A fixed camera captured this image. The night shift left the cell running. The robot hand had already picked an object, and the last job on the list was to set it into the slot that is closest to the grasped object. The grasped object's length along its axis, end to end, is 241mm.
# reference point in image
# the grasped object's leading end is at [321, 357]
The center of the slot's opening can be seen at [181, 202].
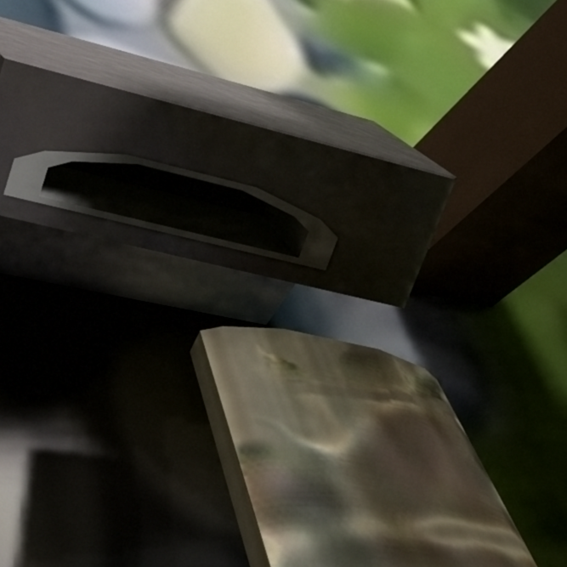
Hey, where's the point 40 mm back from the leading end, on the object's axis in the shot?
[398, 540]
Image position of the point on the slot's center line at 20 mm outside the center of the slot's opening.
[213, 247]
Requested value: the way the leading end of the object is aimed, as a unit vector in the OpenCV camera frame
[-0.13, -0.51, 0.85]
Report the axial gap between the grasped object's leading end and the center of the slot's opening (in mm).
6 mm
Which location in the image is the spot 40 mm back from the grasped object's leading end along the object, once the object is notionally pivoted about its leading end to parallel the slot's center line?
[421, 489]
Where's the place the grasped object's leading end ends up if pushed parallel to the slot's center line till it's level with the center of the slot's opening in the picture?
[310, 342]
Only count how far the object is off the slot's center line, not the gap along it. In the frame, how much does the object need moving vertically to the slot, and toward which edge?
28 mm, toward the top edge
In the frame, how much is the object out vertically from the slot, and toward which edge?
28 mm, toward the bottom edge
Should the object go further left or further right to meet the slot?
left
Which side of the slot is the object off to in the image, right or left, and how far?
Right, 24 mm
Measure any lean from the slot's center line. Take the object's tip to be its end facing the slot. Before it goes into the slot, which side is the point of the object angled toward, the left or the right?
It's angled toward the right.
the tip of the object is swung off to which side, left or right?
right
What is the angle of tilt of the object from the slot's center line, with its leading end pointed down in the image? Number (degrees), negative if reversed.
-13
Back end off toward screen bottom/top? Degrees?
Toward screen bottom, 13°
